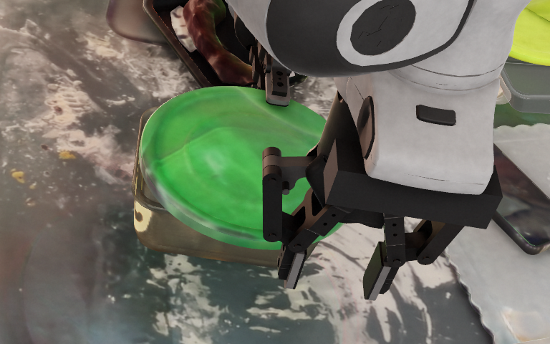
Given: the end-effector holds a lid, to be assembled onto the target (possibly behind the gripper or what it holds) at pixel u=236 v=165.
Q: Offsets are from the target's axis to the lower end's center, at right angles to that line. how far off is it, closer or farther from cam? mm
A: closer, 6.3 mm
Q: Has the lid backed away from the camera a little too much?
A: No
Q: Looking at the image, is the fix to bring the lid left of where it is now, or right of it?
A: The fix is to bring it left.
